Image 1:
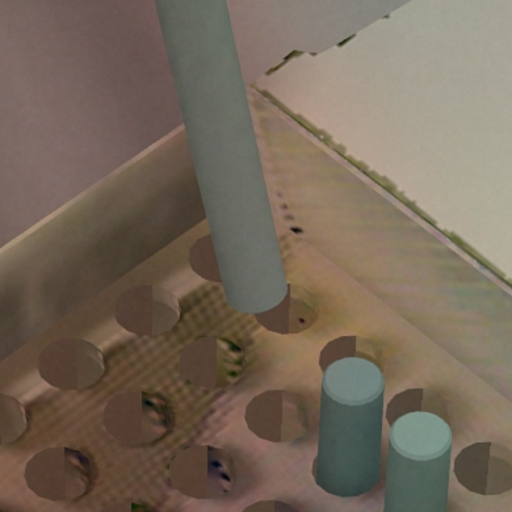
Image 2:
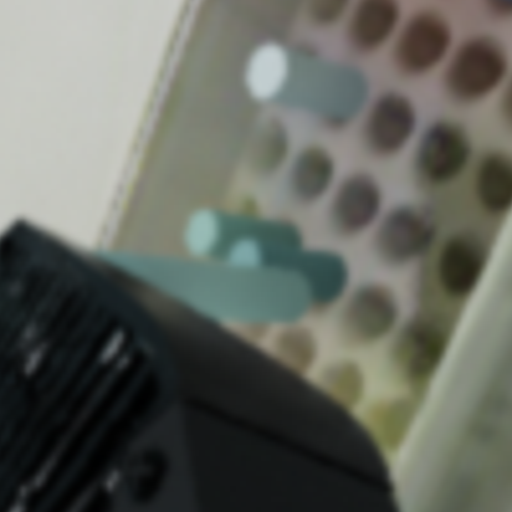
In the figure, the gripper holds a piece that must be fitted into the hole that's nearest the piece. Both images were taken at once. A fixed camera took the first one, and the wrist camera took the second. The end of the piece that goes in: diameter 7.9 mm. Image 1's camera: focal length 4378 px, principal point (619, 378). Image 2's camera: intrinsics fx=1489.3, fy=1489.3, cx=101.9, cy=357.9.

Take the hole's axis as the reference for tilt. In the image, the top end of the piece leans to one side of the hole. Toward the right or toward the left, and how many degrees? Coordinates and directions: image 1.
Toward the left, 11°
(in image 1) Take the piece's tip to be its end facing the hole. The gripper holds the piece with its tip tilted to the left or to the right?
The tip is tilted to the right.
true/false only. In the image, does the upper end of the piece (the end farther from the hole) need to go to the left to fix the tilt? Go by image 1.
false
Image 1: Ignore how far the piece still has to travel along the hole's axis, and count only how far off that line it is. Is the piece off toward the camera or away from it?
away
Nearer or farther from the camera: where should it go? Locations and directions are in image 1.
nearer
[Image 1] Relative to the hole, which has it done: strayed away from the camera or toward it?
away
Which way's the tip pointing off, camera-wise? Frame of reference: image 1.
Toward the camera.
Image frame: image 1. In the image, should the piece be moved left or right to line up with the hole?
Right
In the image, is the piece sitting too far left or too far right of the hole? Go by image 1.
Left
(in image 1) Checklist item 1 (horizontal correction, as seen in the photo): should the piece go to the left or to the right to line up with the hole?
Right
